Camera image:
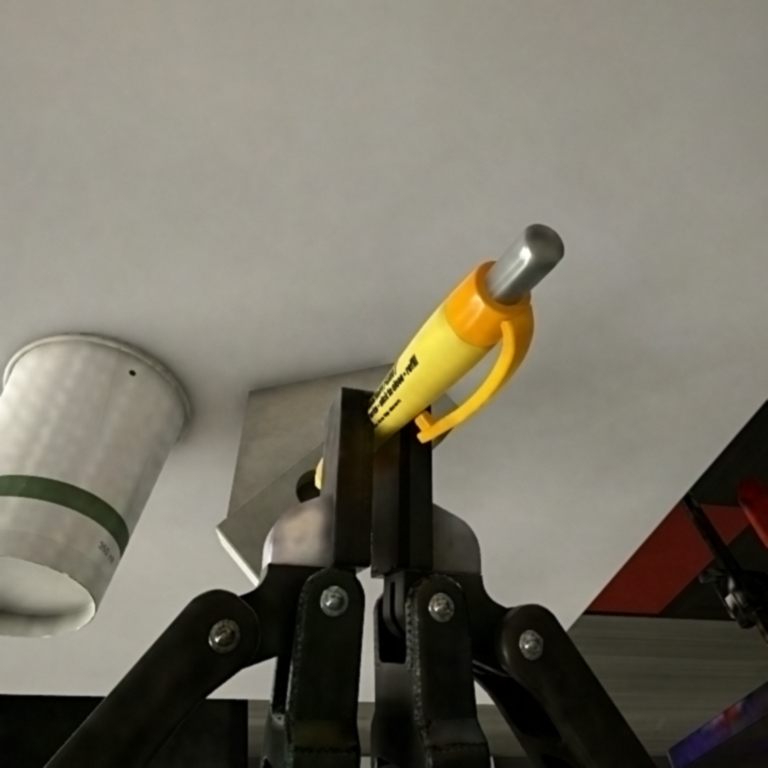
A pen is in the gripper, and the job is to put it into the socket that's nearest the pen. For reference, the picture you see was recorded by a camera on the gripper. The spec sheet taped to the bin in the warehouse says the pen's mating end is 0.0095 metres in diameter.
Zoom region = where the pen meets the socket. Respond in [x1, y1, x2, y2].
[260, 460, 360, 560]
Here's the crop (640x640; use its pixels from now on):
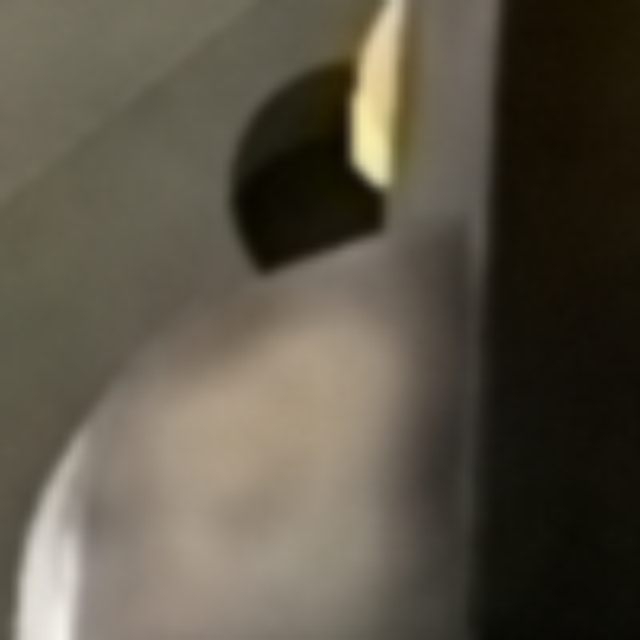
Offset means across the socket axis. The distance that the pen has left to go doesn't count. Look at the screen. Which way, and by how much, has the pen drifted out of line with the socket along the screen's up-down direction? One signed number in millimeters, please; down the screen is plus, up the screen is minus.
+3 mm
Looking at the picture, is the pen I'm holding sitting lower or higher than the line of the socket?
lower
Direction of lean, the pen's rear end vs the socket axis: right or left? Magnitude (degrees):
Unclear from this view: somewhere between 17° left and 17° right. A closer look or another angle would help.
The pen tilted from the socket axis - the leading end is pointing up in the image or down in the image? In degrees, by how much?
Can't tell exactly from this view: somewhere between 25° up and 9° down. I'd look again from closer, or from another side.
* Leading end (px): (392, 149)
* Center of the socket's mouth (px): (363, 187)
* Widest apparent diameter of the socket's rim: 266 px
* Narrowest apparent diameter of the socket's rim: 258 px
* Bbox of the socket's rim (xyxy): [230, 60, 494, 318]
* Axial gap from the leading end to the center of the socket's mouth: 19 mm
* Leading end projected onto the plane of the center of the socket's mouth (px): (363, 238)
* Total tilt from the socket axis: 7°
